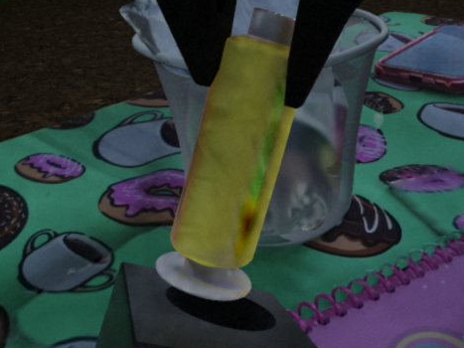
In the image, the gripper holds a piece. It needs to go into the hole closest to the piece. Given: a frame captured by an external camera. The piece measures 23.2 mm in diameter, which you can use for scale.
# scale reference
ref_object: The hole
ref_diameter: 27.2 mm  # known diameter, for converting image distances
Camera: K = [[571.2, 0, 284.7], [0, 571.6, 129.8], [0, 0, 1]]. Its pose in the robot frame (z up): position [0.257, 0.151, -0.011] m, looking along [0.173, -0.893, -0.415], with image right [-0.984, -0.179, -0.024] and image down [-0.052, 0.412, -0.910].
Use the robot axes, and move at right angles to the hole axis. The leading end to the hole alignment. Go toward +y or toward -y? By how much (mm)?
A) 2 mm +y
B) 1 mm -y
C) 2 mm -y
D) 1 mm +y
C

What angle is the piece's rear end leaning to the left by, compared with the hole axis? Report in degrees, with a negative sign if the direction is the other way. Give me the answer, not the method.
+1

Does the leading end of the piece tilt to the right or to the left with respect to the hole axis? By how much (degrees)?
1° right

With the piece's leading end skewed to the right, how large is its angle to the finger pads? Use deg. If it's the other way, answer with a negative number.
-3

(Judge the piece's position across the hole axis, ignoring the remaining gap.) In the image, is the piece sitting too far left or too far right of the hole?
Left

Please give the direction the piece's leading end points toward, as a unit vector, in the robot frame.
[0.24, 0.33, -0.91]

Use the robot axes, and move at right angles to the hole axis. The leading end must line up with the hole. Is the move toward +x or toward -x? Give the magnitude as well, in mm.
5 mm -x

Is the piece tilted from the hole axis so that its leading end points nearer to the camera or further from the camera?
further

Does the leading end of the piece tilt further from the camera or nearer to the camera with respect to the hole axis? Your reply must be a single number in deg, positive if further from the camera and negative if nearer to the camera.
+8

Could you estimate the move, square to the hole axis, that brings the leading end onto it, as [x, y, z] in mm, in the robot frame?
[-5.4, -2.0, -2.6]
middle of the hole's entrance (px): (221,306)
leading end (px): (203,277)
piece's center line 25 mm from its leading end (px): (231,176)
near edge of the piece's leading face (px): (195,298)
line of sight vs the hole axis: 73°
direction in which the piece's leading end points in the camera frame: [-0.28, 0.95, 0.13]
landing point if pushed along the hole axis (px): (196,300)
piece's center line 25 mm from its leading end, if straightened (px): (234,175)
